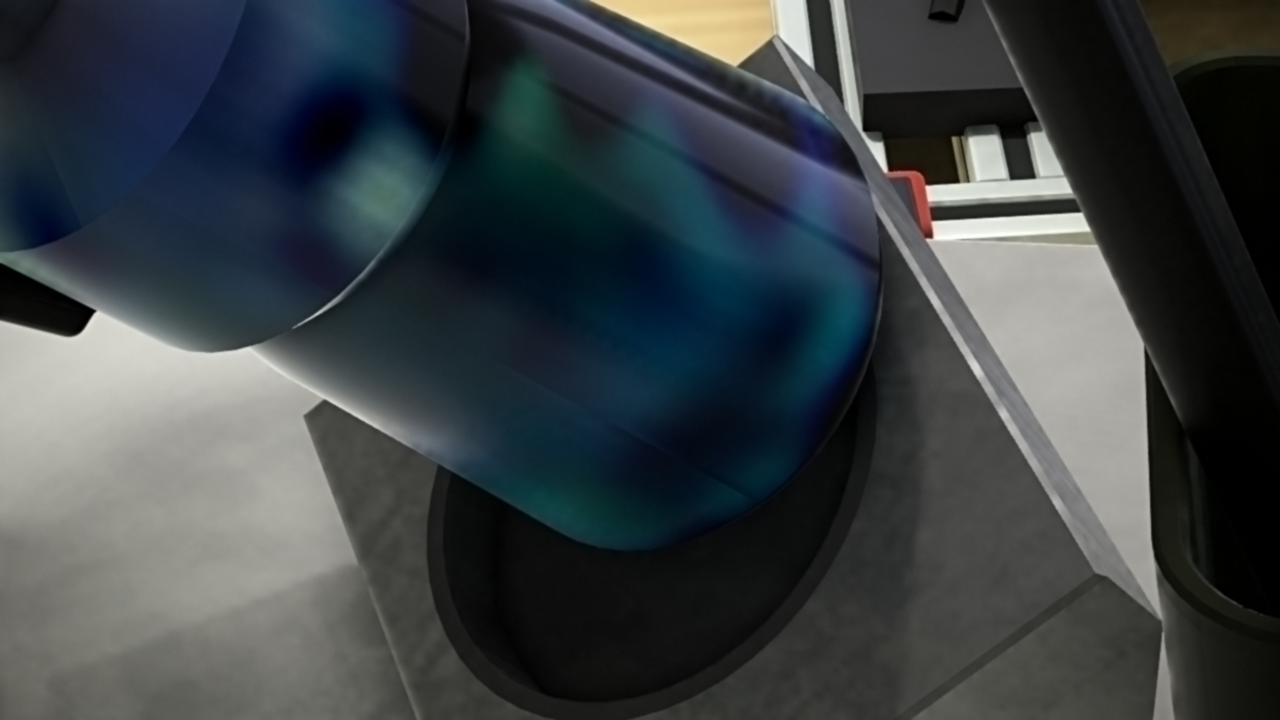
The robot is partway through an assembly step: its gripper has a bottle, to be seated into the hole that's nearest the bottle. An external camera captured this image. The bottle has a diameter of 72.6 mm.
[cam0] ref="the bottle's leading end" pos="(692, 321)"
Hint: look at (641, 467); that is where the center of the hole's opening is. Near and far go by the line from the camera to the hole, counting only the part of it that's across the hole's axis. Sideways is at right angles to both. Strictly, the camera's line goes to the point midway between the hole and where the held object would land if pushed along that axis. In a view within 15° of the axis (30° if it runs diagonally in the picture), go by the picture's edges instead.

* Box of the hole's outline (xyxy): [442, 247, 855, 702]
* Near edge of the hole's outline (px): (795, 589)
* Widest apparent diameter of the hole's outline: 493 px
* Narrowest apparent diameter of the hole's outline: 365 px
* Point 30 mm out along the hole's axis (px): (525, 385)
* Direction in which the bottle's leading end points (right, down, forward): [0.60, 0.29, 0.75]
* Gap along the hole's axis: 6.5 mm

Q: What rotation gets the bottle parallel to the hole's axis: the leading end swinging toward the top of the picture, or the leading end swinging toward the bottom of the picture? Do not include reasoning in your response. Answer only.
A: Down

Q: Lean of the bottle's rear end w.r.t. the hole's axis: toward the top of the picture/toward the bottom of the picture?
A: Down
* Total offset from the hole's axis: 22.1 mm
